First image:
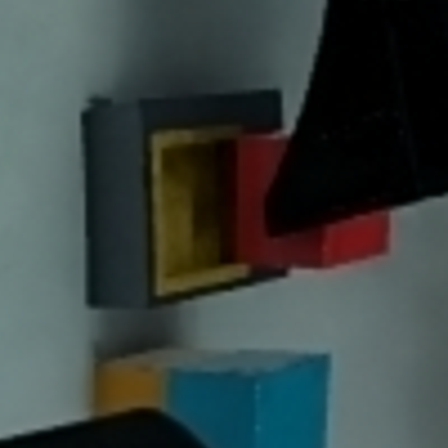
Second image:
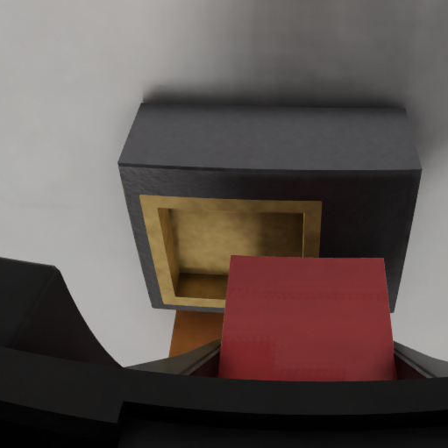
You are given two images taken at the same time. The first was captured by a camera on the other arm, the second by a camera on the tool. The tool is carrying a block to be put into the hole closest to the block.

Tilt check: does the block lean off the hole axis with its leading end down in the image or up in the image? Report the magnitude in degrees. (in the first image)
up, 4 degrees
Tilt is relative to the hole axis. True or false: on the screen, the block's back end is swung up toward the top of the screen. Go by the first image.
False
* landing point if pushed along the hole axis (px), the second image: x=304, y=258
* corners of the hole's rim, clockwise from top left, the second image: x=157, y=207, x=304, y=212, x=302, y=301, x=175, y=296
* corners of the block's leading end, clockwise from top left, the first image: x=236, y=138, x=303, y=129, x=302, y=249, x=234, y=263
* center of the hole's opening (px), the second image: x=234, y=259
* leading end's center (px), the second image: x=305, y=298
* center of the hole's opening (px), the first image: x=202, y=207
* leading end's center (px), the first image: x=271, y=195
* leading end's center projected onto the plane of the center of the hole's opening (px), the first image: x=239, y=198
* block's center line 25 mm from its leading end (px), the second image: x=305, y=375
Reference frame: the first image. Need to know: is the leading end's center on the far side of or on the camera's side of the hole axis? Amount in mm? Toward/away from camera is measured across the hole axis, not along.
far side, 21.3 mm
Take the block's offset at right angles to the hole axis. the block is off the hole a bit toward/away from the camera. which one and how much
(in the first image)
away, 21.3 mm
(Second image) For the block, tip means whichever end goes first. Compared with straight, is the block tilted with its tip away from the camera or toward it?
It's tilted with its tip toward the camera.
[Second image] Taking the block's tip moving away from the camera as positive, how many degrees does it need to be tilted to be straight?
4°
